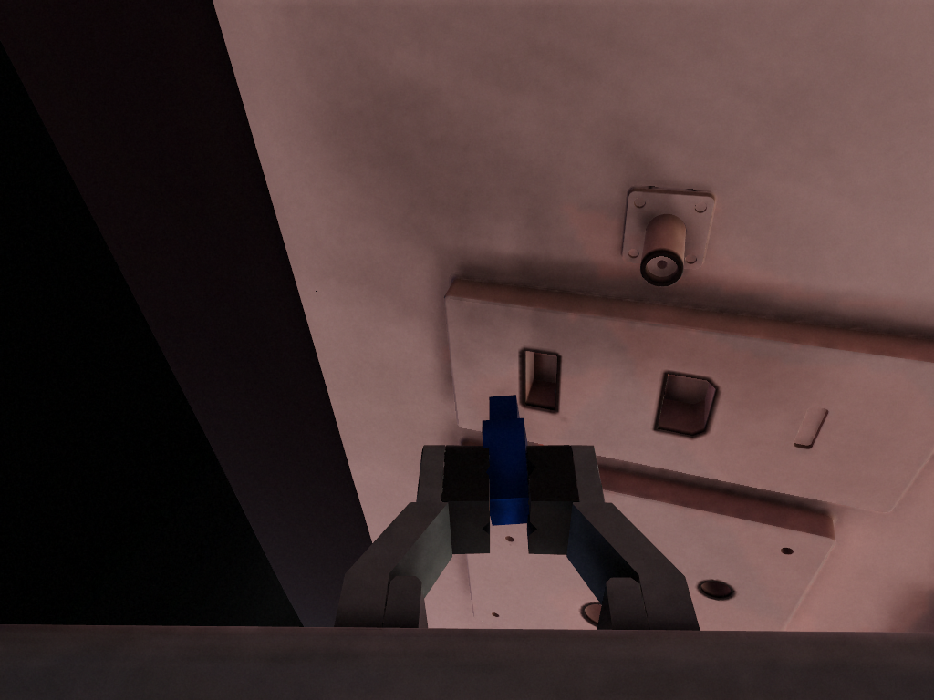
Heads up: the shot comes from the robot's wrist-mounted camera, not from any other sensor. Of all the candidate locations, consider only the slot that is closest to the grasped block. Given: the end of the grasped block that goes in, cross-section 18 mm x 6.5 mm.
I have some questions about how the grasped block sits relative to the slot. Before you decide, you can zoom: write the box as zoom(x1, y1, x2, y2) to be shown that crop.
zoom(340, 280, 640, 580)
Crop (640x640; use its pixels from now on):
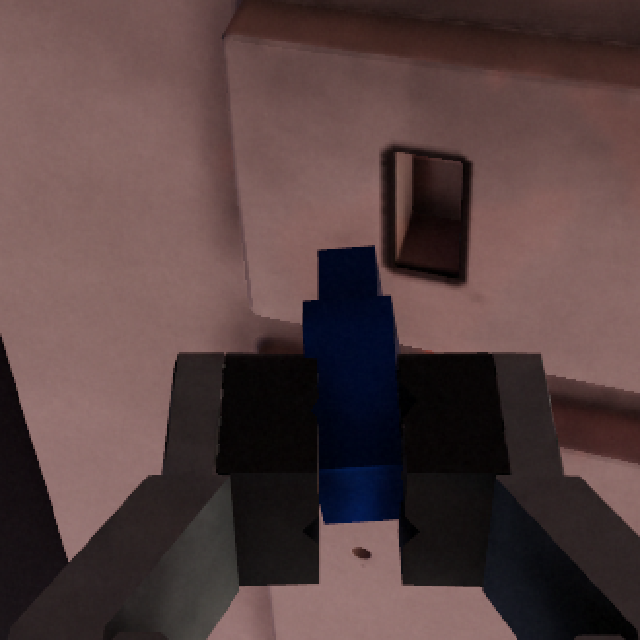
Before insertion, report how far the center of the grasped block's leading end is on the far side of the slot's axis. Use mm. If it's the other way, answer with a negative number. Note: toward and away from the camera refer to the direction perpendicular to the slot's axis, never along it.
-2.2
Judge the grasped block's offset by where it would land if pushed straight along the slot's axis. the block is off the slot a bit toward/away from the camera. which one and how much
toward, 2.2 mm
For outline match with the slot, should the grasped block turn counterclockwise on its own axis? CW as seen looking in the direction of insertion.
No
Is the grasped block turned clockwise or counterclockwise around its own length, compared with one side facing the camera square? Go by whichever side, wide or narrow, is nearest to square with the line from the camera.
Counterclockwise
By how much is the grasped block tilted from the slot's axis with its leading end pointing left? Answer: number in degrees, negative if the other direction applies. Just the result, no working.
+16
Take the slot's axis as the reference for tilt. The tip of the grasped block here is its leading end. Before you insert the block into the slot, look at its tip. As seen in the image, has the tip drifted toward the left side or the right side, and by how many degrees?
The left side, 16 degrees
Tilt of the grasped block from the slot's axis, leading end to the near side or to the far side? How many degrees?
Far side, 4°
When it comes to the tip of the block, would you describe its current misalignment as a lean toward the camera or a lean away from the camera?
Away
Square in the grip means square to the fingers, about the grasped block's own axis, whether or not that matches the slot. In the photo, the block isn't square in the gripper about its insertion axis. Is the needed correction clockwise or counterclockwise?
Clockwise
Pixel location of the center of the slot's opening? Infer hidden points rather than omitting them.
(426, 217)
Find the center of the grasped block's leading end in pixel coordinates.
(356, 301)
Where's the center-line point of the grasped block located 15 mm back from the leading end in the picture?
(360, 407)
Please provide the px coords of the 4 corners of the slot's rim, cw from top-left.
(392, 151), (463, 162), (458, 279), (393, 267)
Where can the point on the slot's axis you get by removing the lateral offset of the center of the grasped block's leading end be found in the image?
(391, 327)
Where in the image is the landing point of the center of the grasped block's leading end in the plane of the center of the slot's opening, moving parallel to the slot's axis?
(394, 193)
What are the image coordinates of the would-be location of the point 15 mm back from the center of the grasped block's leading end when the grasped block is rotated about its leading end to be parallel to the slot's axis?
(319, 403)
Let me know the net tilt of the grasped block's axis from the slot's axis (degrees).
16°
